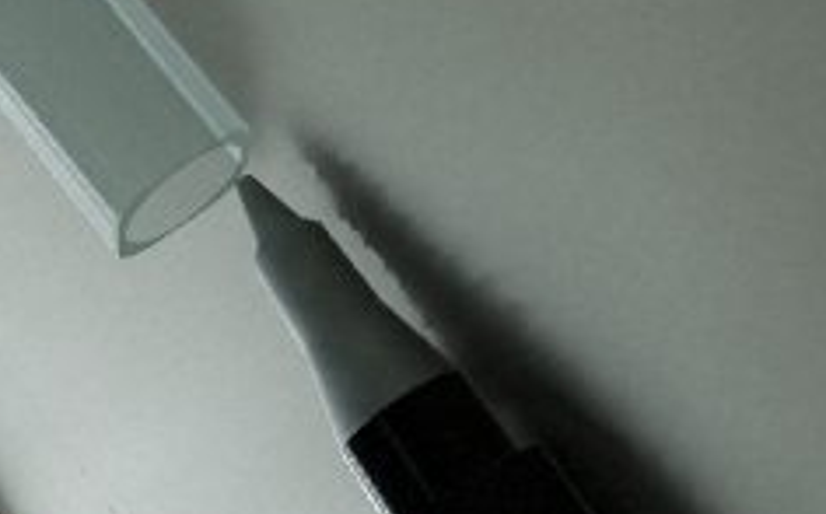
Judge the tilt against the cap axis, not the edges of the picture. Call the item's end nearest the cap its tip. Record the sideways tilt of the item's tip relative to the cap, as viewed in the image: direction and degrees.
Right, 5°
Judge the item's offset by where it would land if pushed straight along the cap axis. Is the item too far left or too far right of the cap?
right
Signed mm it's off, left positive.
-3.4 mm
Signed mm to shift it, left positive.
3.4 mm
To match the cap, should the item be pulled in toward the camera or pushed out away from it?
Pushed out
